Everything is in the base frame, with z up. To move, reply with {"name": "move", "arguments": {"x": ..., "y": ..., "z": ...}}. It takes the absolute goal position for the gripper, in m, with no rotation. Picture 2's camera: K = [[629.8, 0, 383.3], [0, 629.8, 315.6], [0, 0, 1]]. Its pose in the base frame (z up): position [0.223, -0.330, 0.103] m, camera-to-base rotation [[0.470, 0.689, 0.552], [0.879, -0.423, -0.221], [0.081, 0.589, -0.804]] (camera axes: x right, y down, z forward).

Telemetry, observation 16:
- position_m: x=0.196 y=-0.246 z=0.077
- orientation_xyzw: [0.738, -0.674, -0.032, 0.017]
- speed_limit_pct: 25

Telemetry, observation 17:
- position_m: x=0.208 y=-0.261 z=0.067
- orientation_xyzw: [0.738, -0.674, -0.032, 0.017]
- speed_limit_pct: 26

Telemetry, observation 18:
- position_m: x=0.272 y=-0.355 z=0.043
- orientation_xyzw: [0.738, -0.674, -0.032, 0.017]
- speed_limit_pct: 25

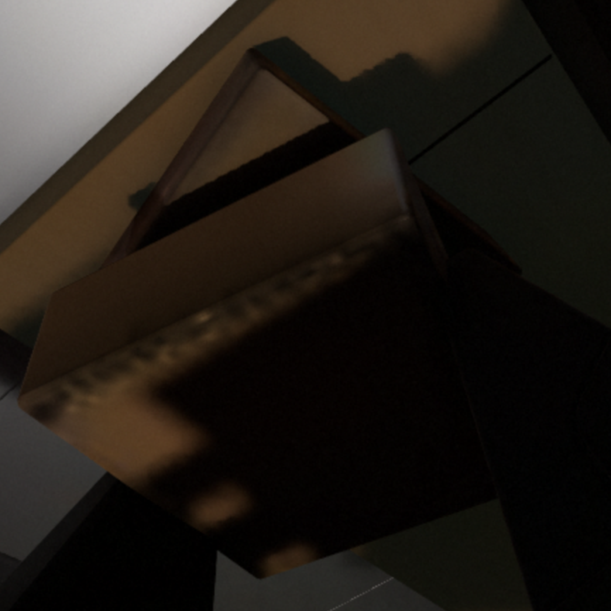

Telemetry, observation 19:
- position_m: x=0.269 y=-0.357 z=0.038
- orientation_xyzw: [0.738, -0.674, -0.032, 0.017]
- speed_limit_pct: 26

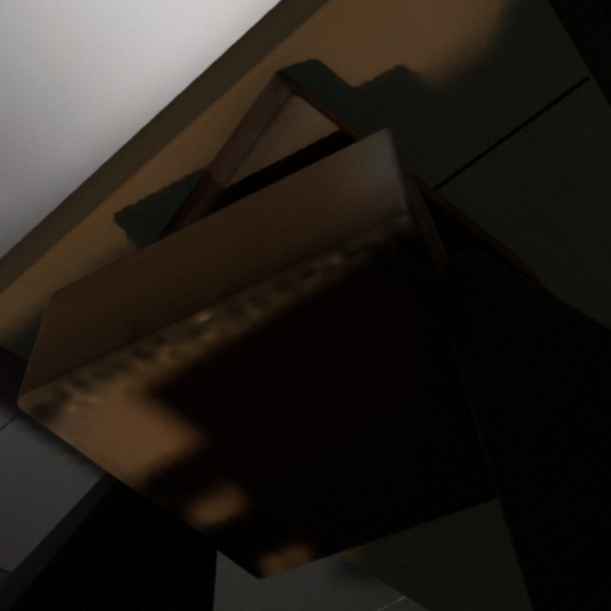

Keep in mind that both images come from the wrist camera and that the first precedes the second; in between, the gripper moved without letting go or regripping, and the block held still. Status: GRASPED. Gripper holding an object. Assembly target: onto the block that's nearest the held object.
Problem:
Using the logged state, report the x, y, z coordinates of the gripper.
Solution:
x=0.269 y=-0.357 z=0.038
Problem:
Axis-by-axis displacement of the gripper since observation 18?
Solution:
x=-0.003 y=-0.002 z=-0.005
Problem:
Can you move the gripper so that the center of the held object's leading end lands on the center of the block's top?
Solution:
{"name": "move", "arguments": {"x": 0.271, "y": -0.354, "z": 0.034}}
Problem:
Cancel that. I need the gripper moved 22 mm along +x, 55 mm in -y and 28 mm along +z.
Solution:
{"name": "move", "arguments": {"x": 0.291, "y": -0.412, "z": 0.066}}
